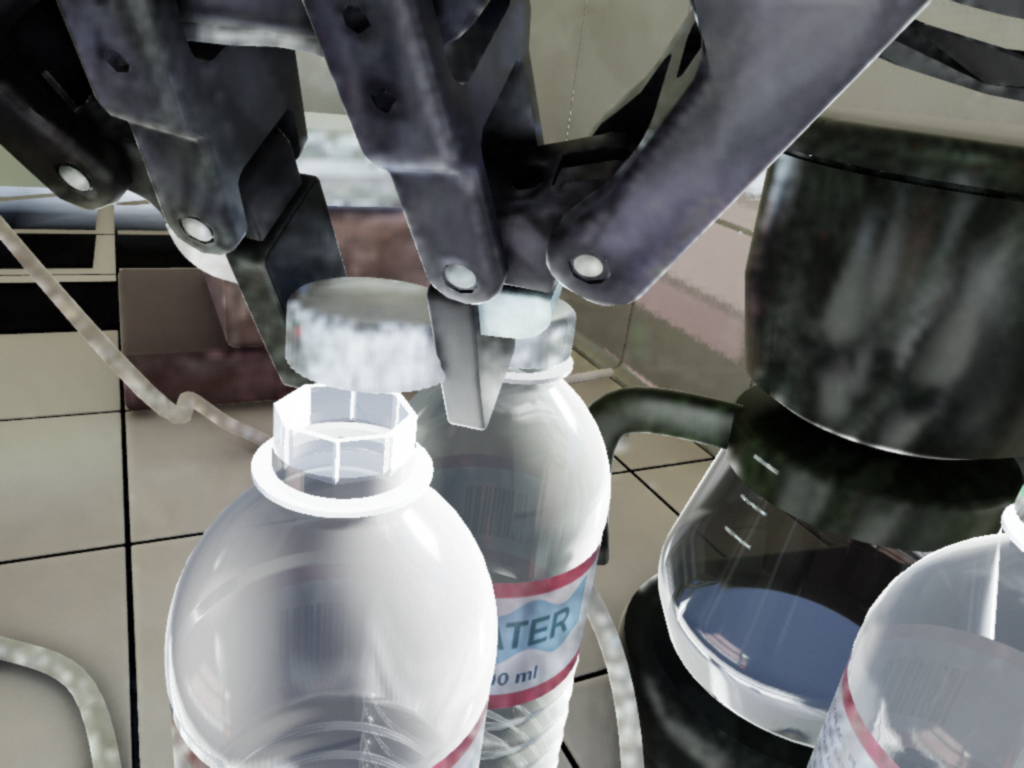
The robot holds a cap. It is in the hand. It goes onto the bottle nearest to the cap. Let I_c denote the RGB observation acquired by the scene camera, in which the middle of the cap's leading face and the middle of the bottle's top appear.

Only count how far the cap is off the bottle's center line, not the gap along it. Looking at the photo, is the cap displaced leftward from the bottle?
No
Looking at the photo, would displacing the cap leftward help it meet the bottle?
Yes
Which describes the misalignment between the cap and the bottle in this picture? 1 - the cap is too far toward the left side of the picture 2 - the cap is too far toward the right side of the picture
2
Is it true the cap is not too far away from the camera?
No
